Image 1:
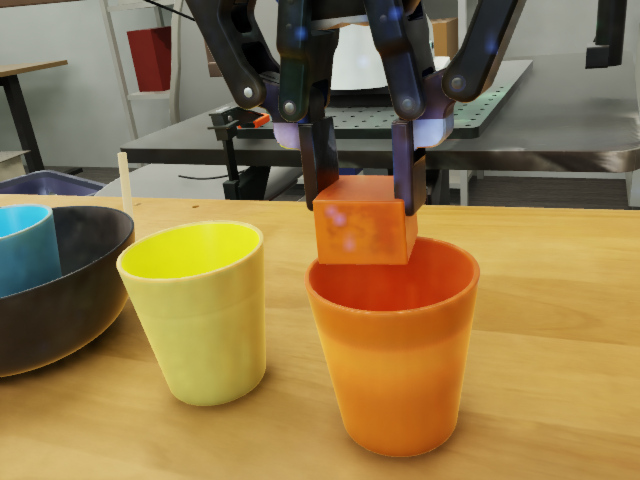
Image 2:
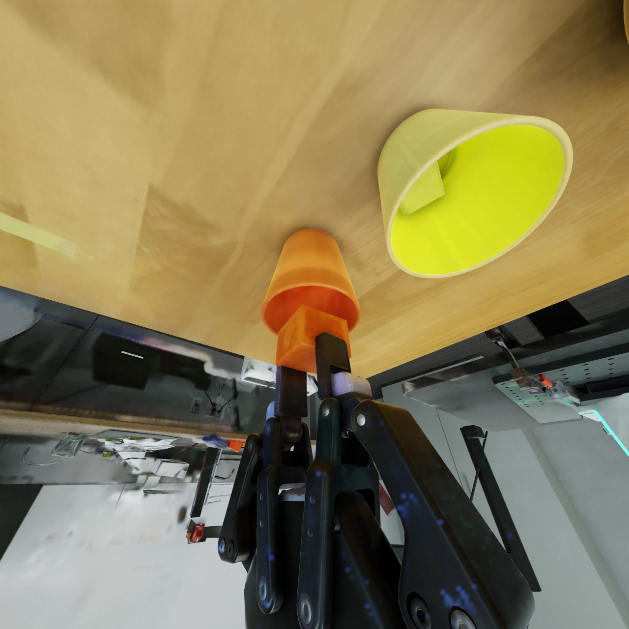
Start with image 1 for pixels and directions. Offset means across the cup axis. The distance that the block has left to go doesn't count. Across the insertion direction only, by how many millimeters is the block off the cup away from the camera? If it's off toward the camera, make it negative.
-2.9 mm
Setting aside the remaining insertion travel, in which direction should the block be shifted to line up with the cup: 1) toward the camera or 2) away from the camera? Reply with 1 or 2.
2
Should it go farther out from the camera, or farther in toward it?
Farther out from the camera, 2.9 mm.
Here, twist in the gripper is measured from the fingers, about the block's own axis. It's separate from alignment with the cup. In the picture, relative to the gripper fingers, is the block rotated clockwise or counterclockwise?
It's rotated counterclockwise.
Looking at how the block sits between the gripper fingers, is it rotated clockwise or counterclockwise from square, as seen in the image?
Counterclockwise
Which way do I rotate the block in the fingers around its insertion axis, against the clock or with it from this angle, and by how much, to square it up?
With the clock, 10°
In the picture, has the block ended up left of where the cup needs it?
Yes
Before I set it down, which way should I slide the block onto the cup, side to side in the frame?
Right
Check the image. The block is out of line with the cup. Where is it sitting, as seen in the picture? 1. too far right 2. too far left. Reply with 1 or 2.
2
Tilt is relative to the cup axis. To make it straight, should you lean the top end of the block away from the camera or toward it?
toward
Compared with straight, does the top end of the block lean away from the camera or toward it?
away
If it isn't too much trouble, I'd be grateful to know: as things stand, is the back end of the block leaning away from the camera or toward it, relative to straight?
Away
